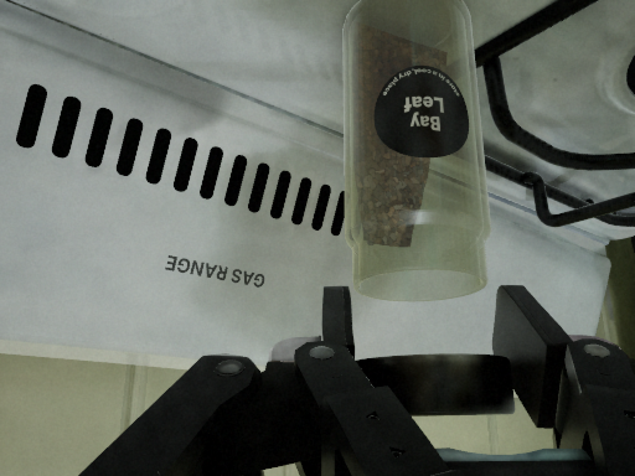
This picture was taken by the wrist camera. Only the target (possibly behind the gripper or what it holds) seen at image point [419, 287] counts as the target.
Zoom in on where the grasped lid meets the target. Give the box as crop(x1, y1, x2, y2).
crop(280, 210, 540, 470)
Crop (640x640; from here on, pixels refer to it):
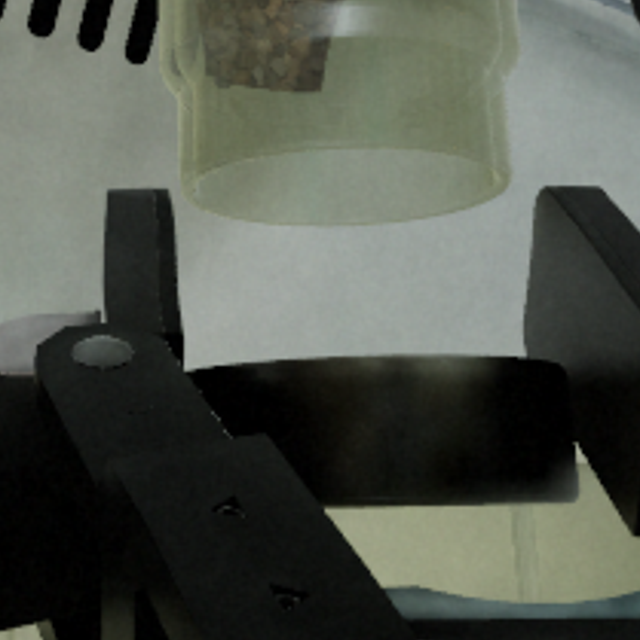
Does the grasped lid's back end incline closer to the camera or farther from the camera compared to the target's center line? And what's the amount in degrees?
Farther, 2°
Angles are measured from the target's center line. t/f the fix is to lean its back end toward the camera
true
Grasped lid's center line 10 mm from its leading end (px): (364, 468)
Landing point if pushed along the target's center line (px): (348, 185)
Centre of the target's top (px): (344, 191)
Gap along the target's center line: 21.3 mm
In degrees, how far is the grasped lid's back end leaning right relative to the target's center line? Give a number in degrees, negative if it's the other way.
1
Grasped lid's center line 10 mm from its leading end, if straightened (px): (362, 468)
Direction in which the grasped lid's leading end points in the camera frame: [-0.02, -0.96, 0.29]
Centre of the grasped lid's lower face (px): (358, 374)
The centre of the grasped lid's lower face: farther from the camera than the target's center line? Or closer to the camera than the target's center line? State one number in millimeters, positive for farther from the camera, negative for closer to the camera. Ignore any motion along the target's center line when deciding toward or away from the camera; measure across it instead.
-3.1
